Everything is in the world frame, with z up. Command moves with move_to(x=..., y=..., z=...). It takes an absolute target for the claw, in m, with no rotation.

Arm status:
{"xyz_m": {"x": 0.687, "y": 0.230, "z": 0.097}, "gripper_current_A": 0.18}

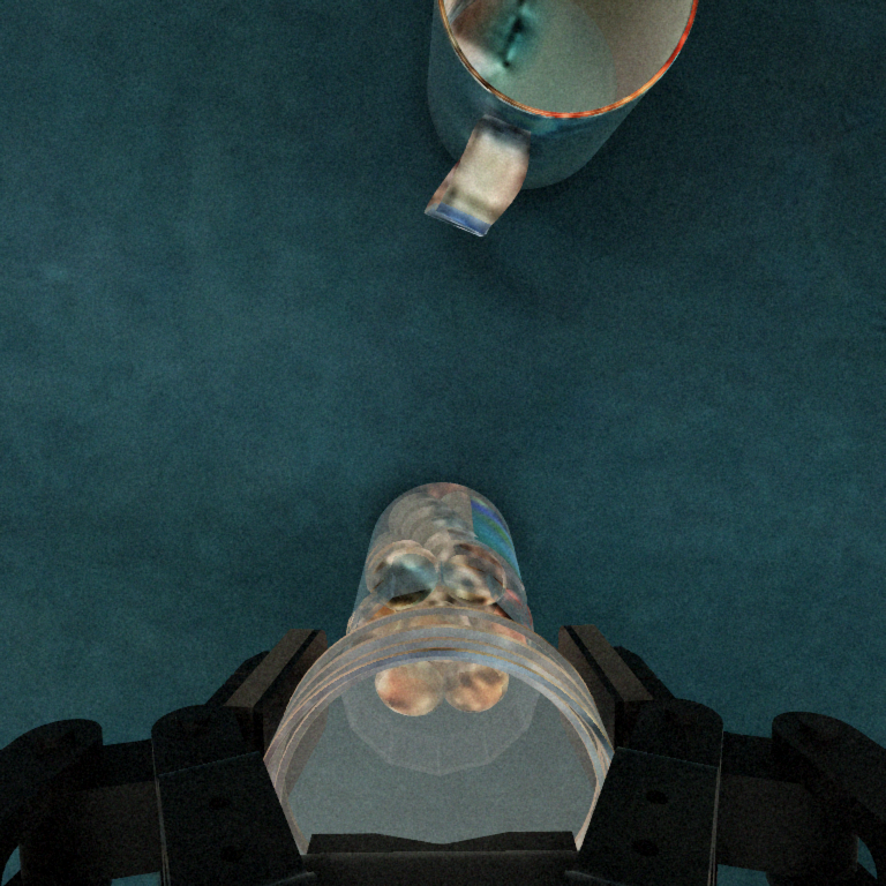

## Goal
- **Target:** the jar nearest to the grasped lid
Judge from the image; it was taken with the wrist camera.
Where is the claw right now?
{"x": 0.687, "y": 0.230, "z": 0.097}
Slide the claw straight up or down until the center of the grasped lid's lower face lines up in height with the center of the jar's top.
move_to(x=0.687, y=0.230, z=0.049)
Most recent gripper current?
0.18 A
